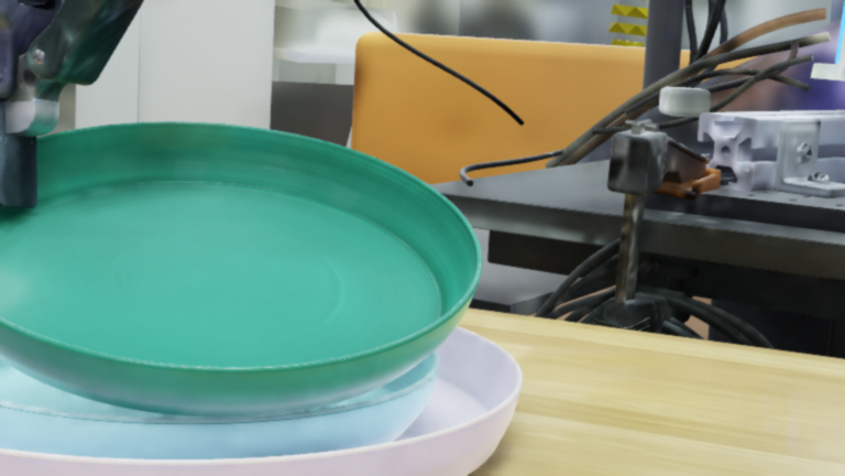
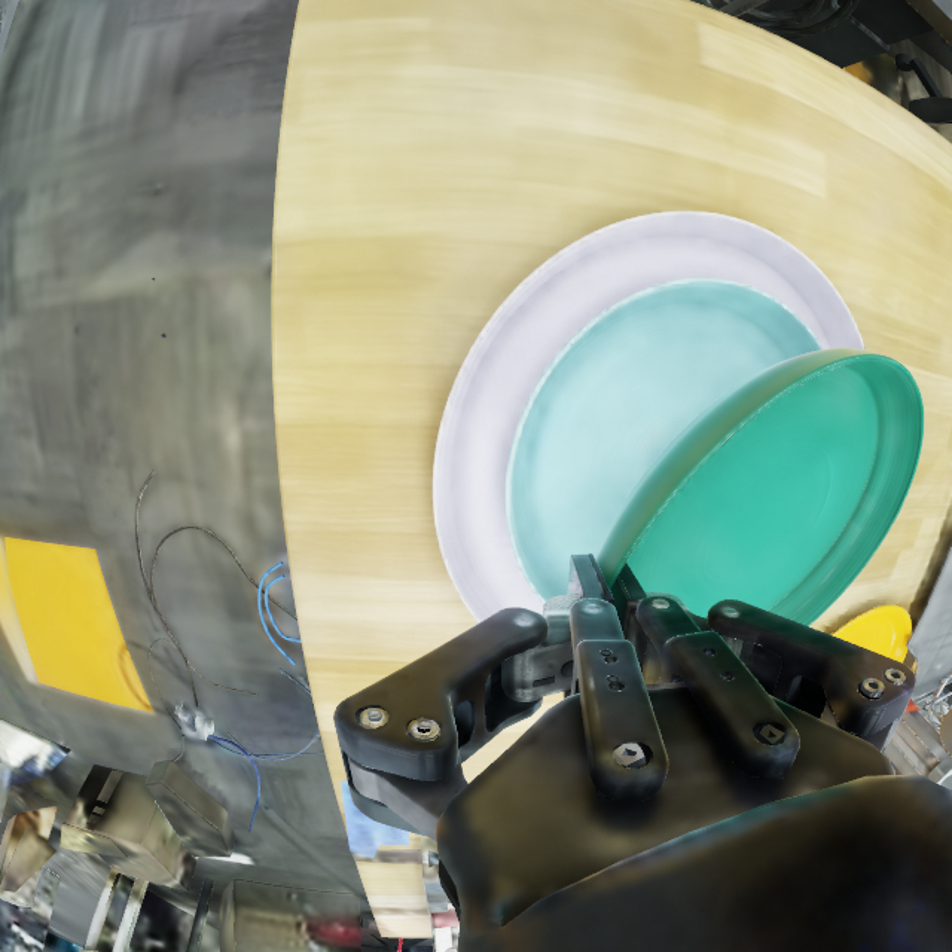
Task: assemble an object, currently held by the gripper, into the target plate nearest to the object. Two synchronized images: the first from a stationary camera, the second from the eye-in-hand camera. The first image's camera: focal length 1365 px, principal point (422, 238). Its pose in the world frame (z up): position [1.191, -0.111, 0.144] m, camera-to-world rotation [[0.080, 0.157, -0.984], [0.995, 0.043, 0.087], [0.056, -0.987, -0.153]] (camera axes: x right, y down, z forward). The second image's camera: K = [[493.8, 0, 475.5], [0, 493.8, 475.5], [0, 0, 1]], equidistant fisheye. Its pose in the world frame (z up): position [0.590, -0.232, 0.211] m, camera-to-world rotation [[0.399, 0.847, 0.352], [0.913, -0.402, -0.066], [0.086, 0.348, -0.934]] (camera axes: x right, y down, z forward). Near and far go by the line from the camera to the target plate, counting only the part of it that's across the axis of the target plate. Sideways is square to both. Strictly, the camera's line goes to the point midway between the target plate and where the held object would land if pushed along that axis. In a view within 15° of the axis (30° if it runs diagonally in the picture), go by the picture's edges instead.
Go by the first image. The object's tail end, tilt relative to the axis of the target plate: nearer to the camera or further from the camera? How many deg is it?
17 degrees nearer
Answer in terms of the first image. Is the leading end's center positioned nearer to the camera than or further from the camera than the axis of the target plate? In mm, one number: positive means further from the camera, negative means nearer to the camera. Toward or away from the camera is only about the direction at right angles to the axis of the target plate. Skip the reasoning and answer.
-17.1
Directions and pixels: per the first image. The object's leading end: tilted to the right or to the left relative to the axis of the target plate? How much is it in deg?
1 degree left
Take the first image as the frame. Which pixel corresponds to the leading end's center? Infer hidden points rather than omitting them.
(208, 285)
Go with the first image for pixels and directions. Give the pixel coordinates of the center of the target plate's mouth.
(183, 345)
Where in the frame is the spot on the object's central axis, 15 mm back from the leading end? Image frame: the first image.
(210, 246)
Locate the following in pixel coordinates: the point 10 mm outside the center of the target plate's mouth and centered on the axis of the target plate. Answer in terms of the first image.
(183, 317)
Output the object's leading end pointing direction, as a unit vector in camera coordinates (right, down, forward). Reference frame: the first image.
[-0.12, 0.89, 0.43]
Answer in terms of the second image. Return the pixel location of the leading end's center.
(755, 530)
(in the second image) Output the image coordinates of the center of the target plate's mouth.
(704, 486)
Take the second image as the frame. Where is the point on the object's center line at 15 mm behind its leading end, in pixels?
(775, 552)
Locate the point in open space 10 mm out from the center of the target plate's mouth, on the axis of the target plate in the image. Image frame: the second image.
(714, 494)
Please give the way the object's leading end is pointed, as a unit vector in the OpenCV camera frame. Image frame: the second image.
[-0.24, -0.56, 0.79]
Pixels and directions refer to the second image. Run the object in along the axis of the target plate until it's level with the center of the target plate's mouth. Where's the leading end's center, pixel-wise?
(726, 506)
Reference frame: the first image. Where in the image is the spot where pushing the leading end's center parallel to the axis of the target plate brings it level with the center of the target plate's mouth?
(206, 357)
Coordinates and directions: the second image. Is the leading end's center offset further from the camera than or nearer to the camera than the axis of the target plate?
further
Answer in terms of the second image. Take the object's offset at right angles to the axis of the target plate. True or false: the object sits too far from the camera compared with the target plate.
True
